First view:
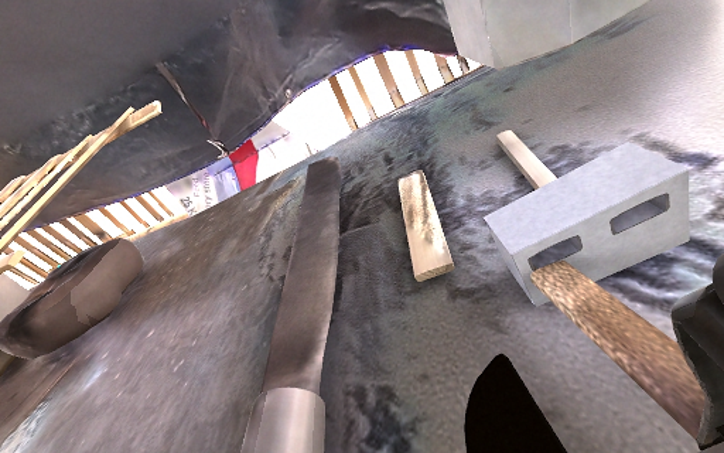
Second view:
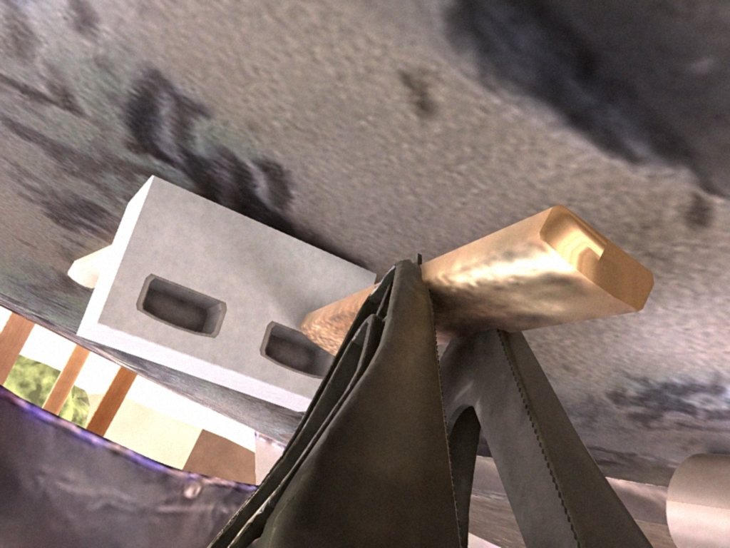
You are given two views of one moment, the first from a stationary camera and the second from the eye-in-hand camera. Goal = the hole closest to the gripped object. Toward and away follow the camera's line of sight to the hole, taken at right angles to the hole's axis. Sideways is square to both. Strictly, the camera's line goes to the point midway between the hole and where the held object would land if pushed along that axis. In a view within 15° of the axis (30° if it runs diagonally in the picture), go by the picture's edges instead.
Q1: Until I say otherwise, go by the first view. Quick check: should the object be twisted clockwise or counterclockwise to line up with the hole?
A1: counterclockwise

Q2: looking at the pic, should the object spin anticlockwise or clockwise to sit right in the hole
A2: anticlockwise

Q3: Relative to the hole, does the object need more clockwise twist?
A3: No.

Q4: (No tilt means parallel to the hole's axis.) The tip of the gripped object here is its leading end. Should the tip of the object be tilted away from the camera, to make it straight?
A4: No

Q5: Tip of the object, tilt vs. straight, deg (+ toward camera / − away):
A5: -2.0°

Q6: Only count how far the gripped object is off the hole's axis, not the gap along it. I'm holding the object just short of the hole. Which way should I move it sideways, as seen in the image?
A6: Right.

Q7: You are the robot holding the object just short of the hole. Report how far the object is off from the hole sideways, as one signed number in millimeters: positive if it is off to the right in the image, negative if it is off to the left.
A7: -6.4 mm

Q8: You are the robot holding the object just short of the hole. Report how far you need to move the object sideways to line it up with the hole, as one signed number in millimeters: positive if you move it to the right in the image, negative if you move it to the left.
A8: +6.4 mm

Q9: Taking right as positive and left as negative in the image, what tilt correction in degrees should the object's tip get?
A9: 8.4°

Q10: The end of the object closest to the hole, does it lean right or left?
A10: It leans left.

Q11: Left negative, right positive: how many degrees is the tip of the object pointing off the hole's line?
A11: -8.4°

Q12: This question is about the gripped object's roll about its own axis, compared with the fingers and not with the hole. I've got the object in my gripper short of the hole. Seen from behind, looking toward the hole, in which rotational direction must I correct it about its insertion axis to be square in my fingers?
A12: Counter-clockwise

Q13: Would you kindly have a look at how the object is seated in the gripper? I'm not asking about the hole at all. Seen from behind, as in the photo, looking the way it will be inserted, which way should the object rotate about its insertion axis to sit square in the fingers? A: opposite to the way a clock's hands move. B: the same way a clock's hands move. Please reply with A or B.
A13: A

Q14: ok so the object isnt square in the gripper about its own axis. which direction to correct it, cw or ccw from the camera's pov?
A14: ccw

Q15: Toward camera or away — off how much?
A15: 4.5 mm away from the camera.
